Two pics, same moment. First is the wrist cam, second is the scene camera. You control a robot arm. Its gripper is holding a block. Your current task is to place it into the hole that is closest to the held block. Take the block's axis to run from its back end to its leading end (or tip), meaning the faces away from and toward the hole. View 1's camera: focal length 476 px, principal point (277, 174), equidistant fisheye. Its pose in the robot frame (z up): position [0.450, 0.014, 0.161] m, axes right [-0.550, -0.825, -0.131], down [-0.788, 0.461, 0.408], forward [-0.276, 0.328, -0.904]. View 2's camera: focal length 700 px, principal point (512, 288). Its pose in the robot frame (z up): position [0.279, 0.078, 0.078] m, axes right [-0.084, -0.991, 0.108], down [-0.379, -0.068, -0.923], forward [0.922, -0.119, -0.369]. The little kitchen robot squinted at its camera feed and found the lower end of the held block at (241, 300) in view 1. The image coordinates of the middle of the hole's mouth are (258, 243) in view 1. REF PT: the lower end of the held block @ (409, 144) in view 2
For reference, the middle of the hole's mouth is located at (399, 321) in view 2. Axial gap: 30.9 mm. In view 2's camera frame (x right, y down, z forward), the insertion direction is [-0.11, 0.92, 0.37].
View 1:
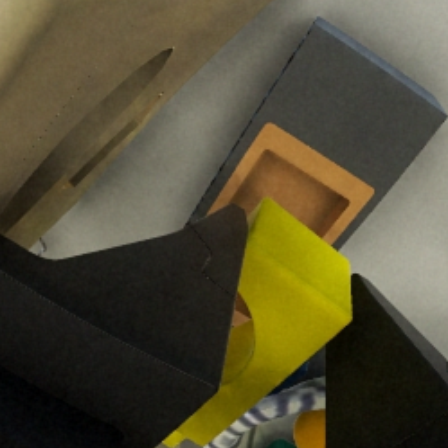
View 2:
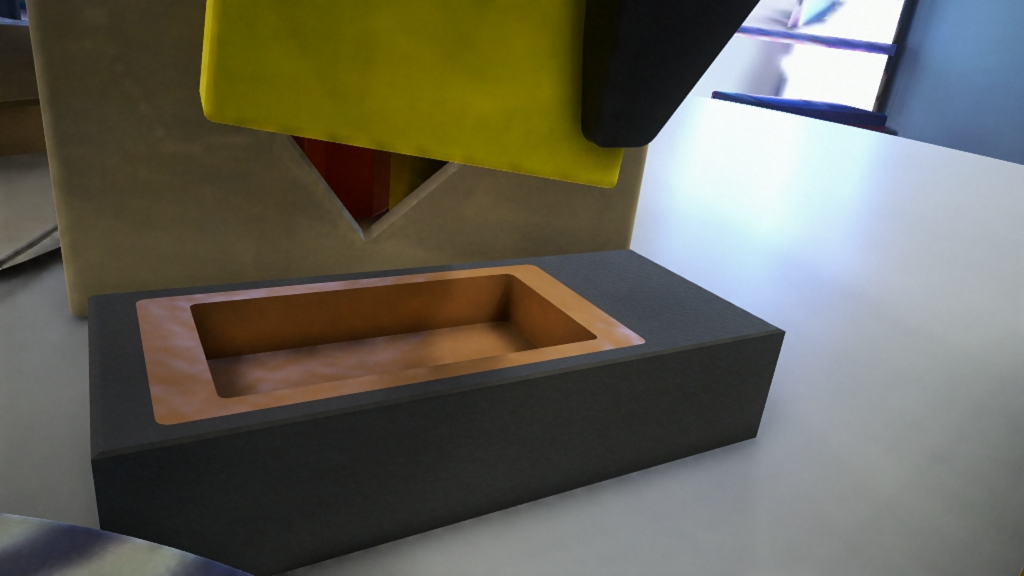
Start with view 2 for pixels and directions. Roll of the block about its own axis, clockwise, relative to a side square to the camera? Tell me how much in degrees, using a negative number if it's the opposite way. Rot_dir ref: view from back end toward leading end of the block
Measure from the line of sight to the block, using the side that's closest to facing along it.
-17

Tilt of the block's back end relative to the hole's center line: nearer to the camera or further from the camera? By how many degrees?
5° further

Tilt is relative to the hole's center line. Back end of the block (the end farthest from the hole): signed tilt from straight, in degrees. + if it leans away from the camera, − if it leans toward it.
5°

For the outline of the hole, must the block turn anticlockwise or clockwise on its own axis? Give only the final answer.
Anticlockwise

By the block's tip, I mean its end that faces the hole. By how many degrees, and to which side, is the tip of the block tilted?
7° to the left
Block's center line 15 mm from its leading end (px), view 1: (233, 329)
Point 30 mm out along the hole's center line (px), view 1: (241, 298)
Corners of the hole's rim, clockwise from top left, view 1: (265, 147), (351, 201), (253, 320), (179, 277)
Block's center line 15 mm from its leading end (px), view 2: (426, 45)
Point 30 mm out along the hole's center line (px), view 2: (408, 149)
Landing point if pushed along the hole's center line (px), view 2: (399, 322)
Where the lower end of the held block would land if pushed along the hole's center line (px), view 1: (259, 243)
